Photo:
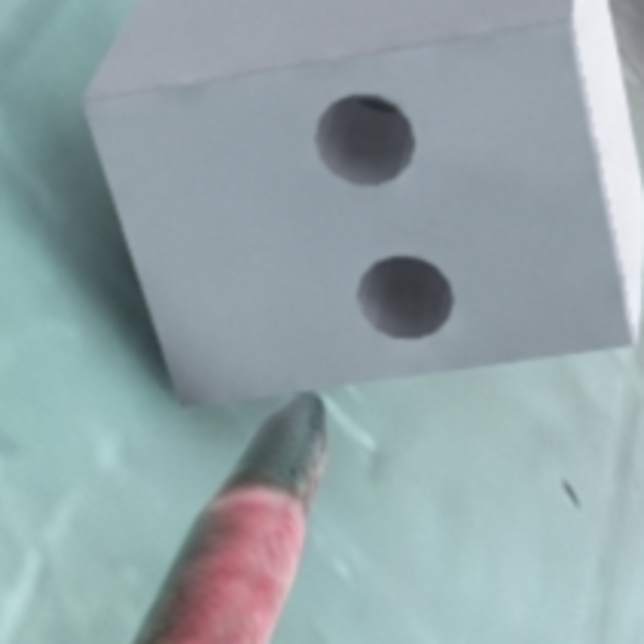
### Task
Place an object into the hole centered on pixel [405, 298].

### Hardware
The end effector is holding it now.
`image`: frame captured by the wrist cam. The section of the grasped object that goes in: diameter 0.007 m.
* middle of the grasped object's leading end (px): (307, 407)
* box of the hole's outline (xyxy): [356, 255, 453, 339]
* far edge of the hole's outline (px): (394, 338)
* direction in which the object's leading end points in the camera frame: [0.15, -0.45, 0.88]

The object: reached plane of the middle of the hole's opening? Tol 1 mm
no
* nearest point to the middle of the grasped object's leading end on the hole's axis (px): (361, 485)
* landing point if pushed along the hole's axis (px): (359, 226)

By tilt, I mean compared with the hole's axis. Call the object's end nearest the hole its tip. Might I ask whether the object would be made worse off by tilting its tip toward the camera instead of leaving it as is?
No

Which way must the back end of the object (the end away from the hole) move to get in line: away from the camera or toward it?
Away from the camera

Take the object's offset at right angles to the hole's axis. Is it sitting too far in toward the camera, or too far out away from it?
Too far in toward the camera

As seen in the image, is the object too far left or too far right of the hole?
Too far left

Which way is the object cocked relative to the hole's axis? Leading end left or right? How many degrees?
right, 4 deg

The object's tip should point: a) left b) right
a
